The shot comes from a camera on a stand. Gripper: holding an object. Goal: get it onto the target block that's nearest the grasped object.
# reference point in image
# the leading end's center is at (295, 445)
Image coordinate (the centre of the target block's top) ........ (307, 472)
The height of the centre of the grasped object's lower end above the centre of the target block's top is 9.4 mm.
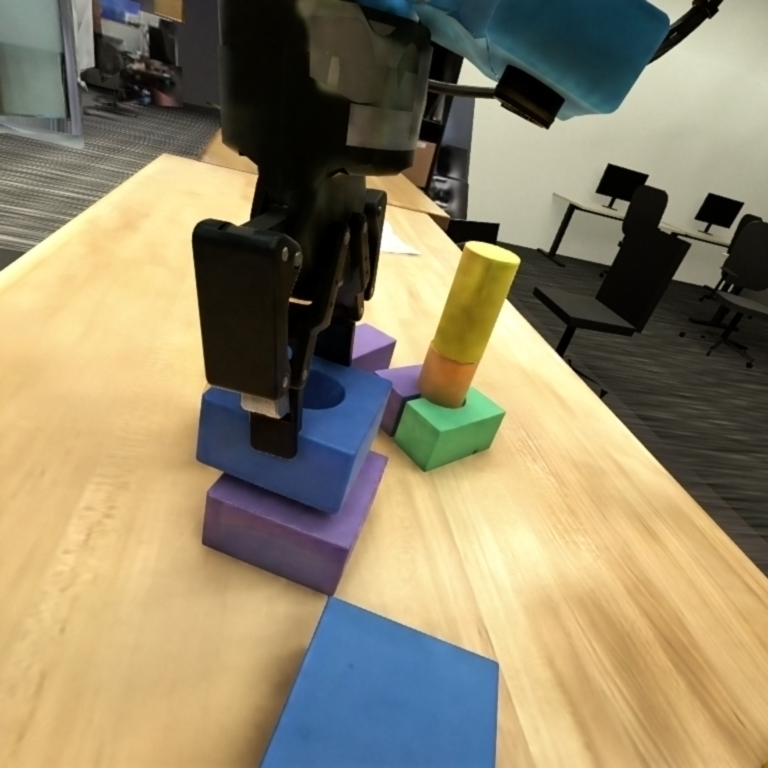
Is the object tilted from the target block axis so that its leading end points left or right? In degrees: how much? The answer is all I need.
0°
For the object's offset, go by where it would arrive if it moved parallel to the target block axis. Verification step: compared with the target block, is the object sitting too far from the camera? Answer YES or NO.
YES
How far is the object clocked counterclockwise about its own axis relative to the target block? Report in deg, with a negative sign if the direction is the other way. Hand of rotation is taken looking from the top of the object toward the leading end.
0
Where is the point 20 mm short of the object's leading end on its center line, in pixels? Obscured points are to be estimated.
(301, 415)
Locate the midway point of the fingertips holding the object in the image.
(305, 422)
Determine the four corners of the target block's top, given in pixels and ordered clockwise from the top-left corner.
(274, 413), (390, 455), (351, 550), (204, 492)
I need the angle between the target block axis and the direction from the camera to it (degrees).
48°
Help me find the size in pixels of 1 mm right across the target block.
1.9
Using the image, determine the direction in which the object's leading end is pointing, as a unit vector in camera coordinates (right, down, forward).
[-0.25, 0.83, 0.49]
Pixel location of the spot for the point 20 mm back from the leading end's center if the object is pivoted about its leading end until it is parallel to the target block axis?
(301, 415)
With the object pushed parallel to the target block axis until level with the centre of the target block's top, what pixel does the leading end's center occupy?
(292, 458)
